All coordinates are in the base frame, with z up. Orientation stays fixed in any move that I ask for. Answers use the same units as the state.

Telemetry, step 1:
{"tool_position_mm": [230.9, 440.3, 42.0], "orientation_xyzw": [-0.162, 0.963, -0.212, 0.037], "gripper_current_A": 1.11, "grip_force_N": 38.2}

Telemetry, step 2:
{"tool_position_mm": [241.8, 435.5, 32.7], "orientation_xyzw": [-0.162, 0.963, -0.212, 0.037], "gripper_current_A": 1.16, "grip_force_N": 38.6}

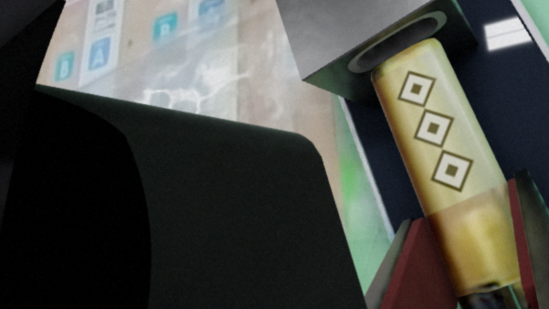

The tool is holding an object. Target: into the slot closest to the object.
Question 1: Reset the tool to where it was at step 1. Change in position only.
[-10.9, 4.8, 9.3]
